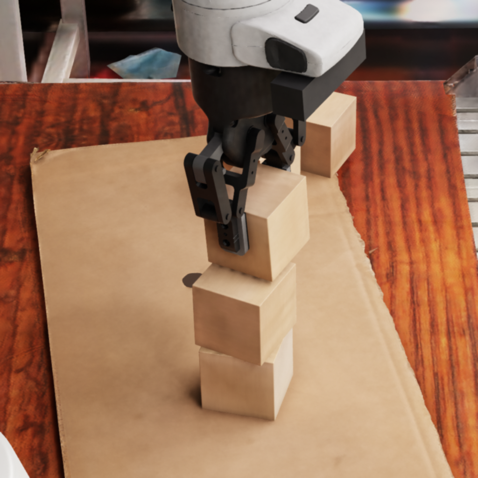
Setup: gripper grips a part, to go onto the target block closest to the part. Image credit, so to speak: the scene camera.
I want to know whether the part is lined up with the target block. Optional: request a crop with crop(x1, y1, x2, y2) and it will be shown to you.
crop(130, 110, 390, 370)
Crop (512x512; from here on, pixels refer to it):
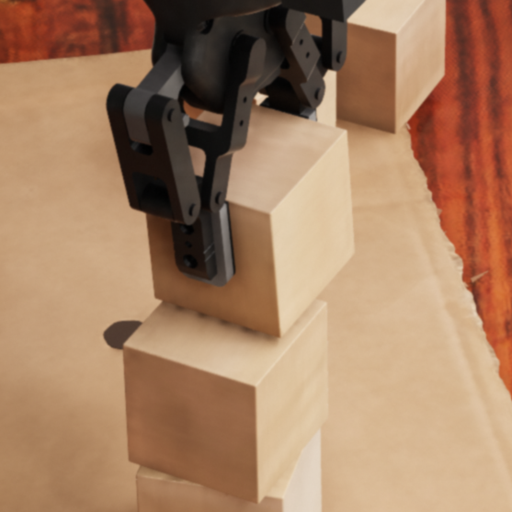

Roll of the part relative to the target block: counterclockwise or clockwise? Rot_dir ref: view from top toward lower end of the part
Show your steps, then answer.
Across its lower end, its midline runs from (192, 257) to (318, 295)
Matched to the target block, that would run from (191, 258) to (320, 293)
So it's rolled about 2° clockwise
Answer: Clockwise

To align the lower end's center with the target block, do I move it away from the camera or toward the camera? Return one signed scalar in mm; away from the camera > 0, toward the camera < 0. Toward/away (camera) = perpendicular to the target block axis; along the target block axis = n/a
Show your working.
Lower end at (255, 276), target block at (225, 323)
Gap along the axis ≈ 3.8 mm
Pushed straight on, it lands at (255, 283)
Its miss has a component of 38.4 px away from the camera
Scale that way ≈ 1.52 px/mm
Offset = 38.4 / 1.52 = 25.3 mm
Answer: -25.3

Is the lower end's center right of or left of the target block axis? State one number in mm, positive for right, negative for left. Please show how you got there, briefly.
Lower end at (255, 276), target block at (225, 323)
Gap along the axis ≈ 3.8 mm
Pushed straight on, it lands at (255, 283)
Its miss has a component of 30.8 px right
Scale that way ≈ 2.54 px/mm
Offset = 30.8 / 2.54 = 12.1 mm
Answer: 12.1

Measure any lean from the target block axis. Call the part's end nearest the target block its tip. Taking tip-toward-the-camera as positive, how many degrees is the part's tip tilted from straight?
-2 degrees

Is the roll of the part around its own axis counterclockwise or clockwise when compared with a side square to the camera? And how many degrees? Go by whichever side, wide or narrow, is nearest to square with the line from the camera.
Clockwise, 33°
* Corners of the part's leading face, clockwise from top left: (230, 216), (355, 253), (280, 339), (153, 299)
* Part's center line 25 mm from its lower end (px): (250, 225)
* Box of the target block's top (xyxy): [120, 262, 328, 387]
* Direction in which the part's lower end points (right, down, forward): [0.08, 0.79, 0.61]
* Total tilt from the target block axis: 3°
